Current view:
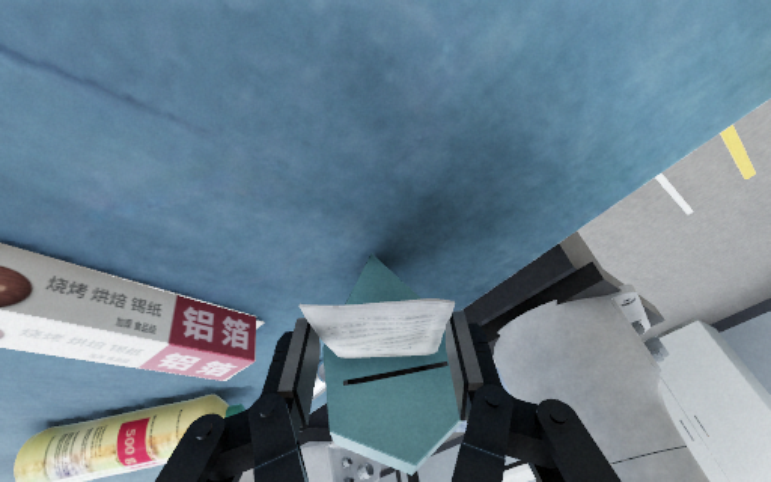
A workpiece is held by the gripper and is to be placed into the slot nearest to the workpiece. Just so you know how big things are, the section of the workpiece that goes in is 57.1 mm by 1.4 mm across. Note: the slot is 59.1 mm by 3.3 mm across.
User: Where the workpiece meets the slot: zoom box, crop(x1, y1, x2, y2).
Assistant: crop(250, 180, 510, 440)
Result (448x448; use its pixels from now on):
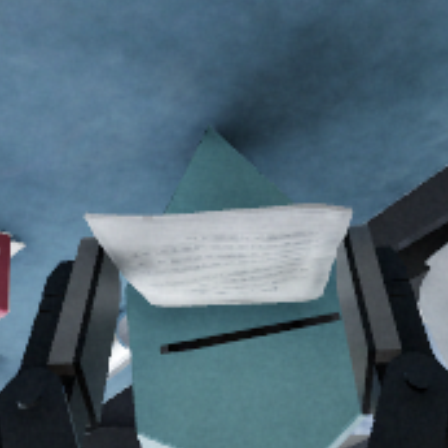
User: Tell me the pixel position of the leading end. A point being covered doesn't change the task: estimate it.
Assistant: [236, 302]
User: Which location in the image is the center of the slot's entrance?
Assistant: [251, 333]
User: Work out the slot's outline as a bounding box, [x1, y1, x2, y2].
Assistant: [168, 316, 332, 350]
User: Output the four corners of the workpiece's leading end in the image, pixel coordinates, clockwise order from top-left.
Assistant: [166, 303], [306, 298], [306, 301], [166, 307]
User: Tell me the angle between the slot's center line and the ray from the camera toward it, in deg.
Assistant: 20.2°
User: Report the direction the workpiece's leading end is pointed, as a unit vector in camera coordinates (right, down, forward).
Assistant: [0.05, 0.46, 0.89]
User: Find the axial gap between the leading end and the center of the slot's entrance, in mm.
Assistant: 13.2 mm
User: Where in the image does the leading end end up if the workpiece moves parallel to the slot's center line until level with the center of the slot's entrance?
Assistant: [235, 317]
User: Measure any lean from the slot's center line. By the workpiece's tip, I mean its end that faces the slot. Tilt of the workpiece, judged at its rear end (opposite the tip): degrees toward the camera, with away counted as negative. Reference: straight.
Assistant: 12.2°
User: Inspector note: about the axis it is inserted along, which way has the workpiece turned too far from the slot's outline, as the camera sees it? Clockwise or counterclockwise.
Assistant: clockwise
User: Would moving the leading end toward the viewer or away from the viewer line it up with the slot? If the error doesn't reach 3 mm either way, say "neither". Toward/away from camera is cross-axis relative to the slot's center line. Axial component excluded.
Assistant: Toward
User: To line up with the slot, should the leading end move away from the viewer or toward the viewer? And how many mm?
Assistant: Toward, 5.3 mm
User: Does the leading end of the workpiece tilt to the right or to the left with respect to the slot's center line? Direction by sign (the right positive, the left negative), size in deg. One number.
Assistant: 2.3
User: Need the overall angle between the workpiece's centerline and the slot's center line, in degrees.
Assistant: 12.4°
